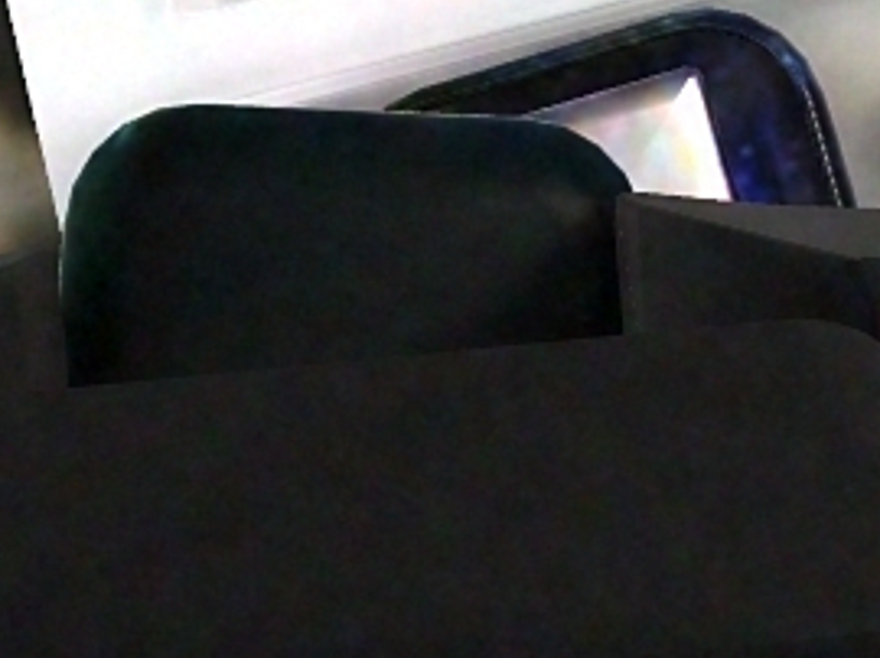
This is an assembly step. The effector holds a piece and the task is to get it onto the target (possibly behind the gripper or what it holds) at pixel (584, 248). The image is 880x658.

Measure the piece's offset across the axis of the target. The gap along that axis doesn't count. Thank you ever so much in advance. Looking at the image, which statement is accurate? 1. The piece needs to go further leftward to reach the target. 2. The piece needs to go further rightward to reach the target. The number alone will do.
2

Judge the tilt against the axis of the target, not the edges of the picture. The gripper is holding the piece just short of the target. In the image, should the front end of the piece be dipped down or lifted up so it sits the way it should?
up

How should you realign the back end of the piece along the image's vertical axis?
Tilt it down

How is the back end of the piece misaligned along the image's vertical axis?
Tilted up

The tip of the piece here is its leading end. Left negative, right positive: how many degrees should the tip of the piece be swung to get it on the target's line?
12°

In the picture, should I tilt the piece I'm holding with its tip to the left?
No

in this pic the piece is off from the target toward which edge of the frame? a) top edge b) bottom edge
b

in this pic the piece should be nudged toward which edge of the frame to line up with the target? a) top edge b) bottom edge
a

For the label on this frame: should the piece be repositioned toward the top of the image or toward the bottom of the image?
Top

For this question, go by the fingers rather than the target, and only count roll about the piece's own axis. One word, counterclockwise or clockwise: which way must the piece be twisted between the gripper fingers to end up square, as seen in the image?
counterclockwise

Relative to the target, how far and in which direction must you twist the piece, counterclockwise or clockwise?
Twist it 18° counterclockwise.

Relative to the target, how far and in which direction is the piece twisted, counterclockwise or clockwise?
It's twisted 18° clockwise.

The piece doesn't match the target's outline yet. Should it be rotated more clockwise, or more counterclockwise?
It should be rotated more counterclockwise.
